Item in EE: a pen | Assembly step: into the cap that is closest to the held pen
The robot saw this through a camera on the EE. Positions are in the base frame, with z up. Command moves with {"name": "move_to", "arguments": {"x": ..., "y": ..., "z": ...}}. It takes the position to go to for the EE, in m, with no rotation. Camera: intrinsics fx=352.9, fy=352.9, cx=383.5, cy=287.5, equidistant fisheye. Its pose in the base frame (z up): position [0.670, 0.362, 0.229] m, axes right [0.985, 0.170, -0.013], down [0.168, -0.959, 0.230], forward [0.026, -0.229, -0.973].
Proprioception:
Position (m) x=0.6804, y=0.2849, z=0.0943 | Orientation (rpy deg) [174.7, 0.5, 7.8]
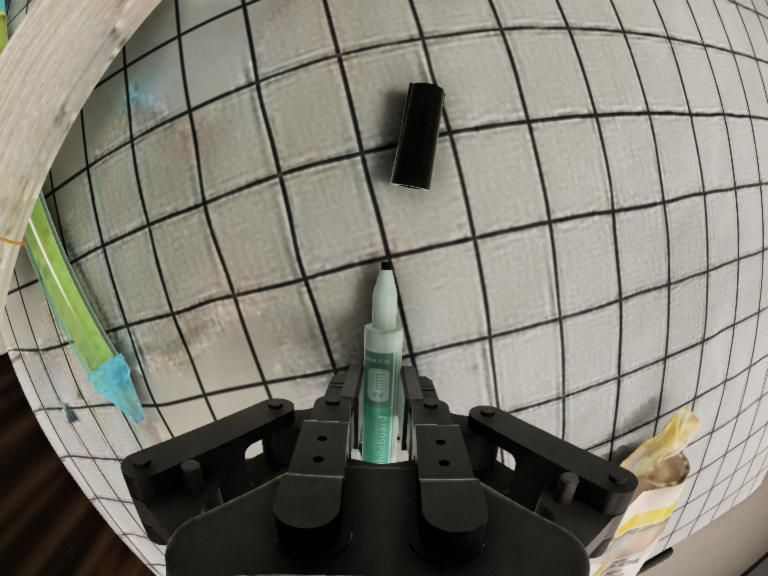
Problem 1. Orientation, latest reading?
[174.7, 0.5, 7.8]
